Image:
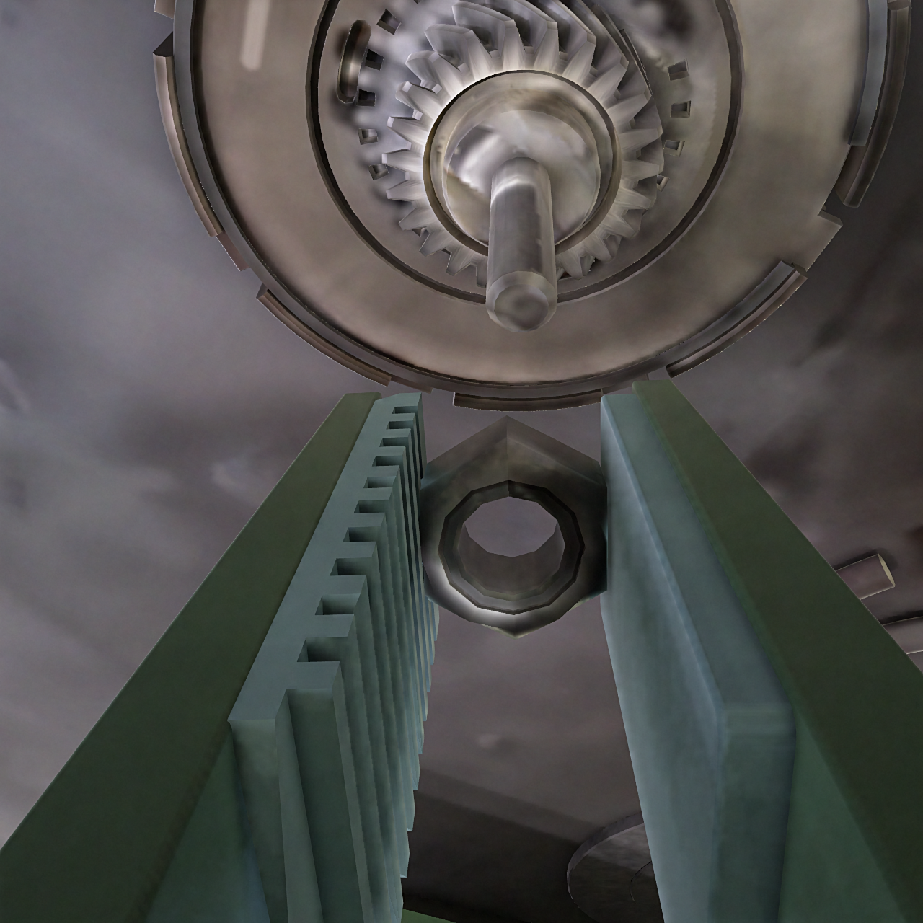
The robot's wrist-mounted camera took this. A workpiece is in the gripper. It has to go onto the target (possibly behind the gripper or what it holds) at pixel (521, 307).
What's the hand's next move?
Tilt the workpiece's rear end 24.4 degrees away from the camera, pivoting on its leading end. Shift the workpiece 1 mm right. Then guide it straight on.
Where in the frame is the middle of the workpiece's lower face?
[510, 512]
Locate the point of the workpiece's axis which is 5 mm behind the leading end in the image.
[510, 533]
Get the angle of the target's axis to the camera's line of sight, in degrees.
32.9 degrees
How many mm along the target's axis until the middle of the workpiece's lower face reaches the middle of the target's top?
35 mm
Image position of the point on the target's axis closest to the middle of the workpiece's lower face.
[522, 512]
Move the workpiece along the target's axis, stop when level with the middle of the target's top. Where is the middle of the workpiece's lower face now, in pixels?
[512, 308]
